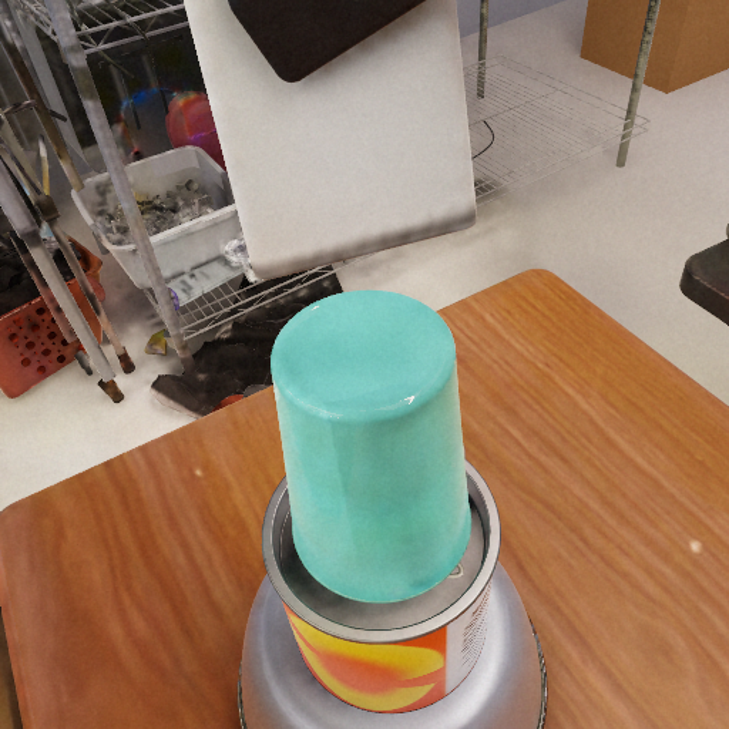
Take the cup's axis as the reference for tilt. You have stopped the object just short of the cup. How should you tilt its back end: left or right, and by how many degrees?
Right, 3.5°

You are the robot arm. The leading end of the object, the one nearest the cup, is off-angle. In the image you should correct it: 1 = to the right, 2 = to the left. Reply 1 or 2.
2

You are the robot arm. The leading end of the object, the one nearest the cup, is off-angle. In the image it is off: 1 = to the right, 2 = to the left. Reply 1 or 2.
1
